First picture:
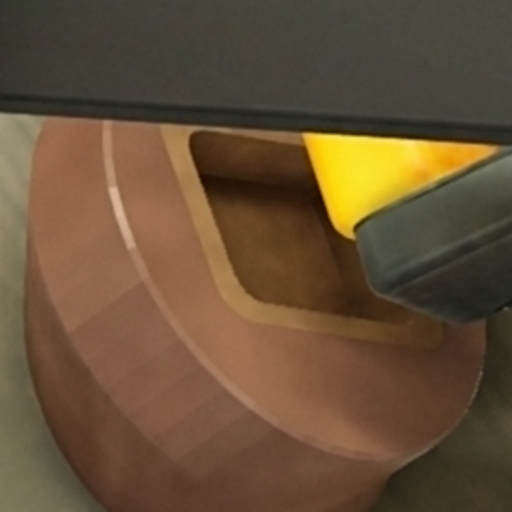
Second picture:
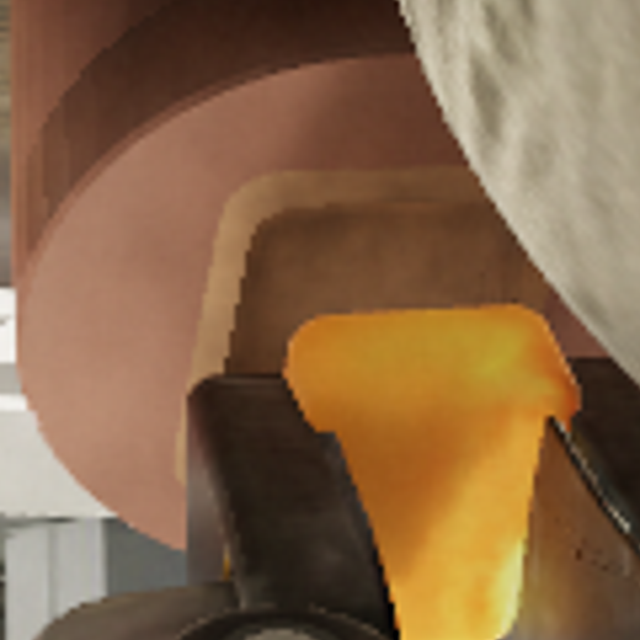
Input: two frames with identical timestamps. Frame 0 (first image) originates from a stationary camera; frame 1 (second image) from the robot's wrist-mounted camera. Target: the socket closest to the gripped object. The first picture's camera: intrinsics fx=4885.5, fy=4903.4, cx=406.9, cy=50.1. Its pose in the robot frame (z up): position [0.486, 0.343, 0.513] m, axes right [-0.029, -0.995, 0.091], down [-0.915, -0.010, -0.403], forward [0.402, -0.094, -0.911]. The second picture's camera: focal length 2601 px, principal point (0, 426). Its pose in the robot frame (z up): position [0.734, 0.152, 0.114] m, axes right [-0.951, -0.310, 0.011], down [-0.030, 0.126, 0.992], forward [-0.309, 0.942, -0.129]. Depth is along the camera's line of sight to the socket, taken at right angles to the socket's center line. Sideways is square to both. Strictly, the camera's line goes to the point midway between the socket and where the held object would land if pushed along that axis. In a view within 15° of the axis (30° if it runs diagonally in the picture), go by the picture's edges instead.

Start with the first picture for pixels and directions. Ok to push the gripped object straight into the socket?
No. Tilt the gripped object's tail end 4.1 degrees toward the top of the picture and 5.2 degrees to the near side, pivoting on its leading end. Then push it straight in.
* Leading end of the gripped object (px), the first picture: (373, 187)
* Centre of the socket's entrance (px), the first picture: (303, 228)
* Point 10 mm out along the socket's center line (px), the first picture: (373, 178)
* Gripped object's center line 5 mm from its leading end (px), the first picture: (413, 164)
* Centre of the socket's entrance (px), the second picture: (366, 340)
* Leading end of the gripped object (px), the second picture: (392, 427)
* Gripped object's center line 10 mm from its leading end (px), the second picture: (418, 524)
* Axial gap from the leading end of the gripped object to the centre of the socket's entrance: 9.2 mm
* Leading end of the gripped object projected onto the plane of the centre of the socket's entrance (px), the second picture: (375, 334)
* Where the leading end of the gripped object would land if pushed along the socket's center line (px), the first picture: (308, 233)
